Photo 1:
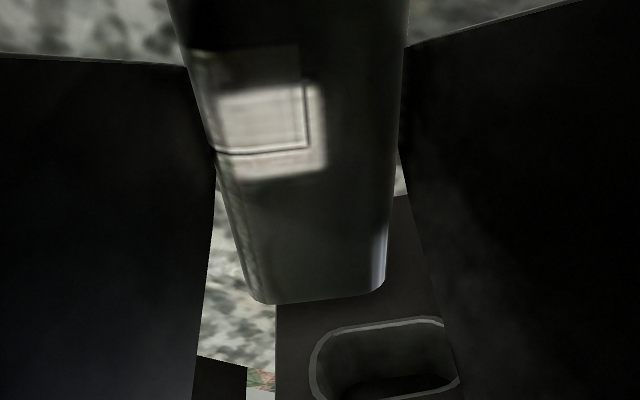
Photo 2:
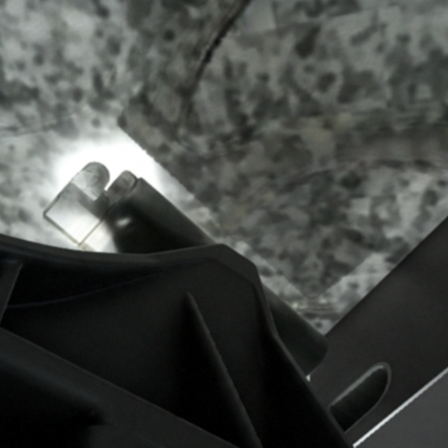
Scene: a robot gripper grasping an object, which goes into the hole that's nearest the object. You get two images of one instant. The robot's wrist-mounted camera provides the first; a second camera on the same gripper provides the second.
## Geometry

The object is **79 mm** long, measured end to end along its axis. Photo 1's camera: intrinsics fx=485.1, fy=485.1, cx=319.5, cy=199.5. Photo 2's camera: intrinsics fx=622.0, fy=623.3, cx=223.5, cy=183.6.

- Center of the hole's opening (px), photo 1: (388,358)
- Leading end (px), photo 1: (317,275)
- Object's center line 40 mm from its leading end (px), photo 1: (296,66)
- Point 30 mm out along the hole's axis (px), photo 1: (365,244)
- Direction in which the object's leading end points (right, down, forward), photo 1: [0.06, 0.72, 0.70]
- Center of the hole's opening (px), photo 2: (353,403)
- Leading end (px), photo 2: (299,370)
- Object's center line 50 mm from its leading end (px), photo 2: (159,254)
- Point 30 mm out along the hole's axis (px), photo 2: (256,339)
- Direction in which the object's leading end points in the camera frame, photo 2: [0.74, 0.65, 0.19]
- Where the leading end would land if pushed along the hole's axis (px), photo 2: (330,390)
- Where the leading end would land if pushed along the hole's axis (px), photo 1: (328,308)

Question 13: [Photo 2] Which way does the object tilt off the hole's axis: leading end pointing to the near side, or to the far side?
Far side

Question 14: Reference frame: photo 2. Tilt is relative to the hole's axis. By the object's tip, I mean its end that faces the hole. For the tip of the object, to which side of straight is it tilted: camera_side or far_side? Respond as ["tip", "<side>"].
["tip", "far_side"]

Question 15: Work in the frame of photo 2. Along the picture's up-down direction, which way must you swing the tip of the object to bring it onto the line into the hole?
Upward

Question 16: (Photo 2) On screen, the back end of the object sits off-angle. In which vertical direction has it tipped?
Up

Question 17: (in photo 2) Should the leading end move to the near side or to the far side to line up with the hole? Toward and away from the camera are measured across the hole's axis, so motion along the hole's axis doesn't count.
Near side

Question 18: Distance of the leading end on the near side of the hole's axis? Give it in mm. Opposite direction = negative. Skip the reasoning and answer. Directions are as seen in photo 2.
-15.1

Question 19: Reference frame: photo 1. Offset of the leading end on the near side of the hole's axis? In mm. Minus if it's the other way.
-12.8

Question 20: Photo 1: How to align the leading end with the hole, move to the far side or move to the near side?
Near side

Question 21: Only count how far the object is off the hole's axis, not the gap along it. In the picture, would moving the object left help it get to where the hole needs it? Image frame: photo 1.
No

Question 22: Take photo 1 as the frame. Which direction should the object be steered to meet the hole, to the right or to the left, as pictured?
It should be steered to the right.
